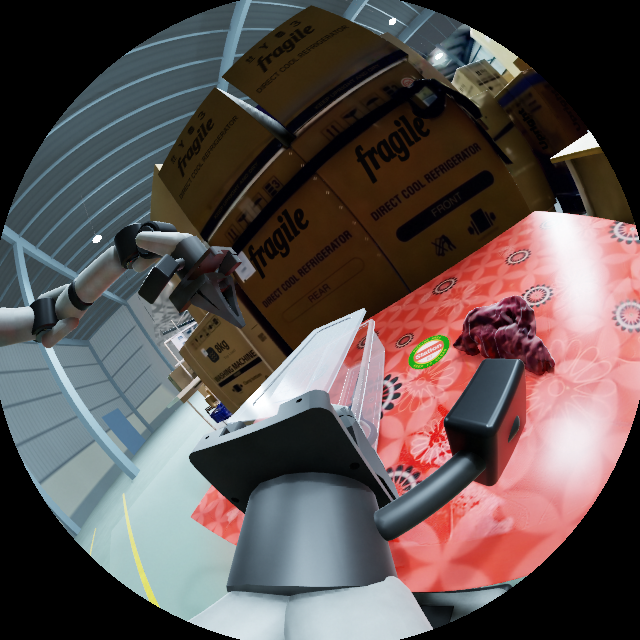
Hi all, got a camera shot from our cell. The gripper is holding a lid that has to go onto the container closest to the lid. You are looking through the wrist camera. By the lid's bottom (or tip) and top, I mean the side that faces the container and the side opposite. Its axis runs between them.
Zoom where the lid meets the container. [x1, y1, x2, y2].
[170, 190, 460, 480]
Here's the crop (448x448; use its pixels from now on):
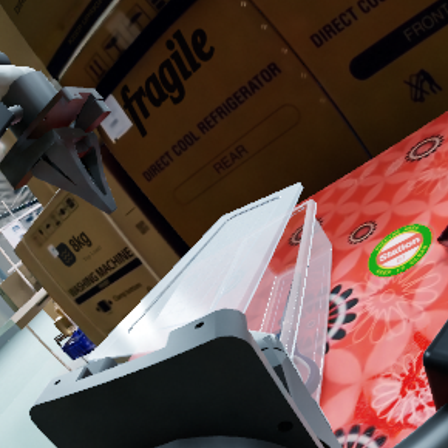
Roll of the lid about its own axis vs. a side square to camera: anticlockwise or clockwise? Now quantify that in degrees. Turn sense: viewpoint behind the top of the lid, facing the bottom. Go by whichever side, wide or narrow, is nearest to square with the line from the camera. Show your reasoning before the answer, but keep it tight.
Across its bottom, its midline runs from [176, 273] to [282, 233]
Square to the camera, that would run from [168, 286] to [280, 223]
So it's rolled about 31° clockwise
=> clockwise, 31 degrees
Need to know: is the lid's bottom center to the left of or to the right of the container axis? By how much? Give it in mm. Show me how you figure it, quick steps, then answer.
Bottom at [224, 255], container at [252, 286]
Gap along the axis ≈ 40.8 mm
Pushed straight on, it lands at [252, 286]
Its miss has a component of 0.2 px to the left
Scale that way ≈ 1.06 px/mm
Offset = 0.2 / 1.06 = 0.2 mm
=> left, 0.2 mm
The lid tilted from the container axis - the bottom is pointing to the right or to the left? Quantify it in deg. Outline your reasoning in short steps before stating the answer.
Bottom at [224, 255]
10 mm back along its center line: [219, 246]
If it were straight, that would be at [218, 247]
The difference has a component of 2.1 px to the right
At about 1.11 px/mm, that's 2.1 / 1.11 = 1.9 mm
Its top leans asin(1.9 / 10) = 11° that way, so its bottom points to the left
=> left, 11 degrees
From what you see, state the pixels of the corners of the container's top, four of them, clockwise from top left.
[242, 239], [313, 197], [275, 396], [152, 419]
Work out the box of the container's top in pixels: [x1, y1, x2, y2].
[152, 197, 313, 419]
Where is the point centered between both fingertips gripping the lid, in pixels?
[221, 331]
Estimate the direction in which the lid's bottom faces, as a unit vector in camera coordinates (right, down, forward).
[0.47, 0.87, 0.14]
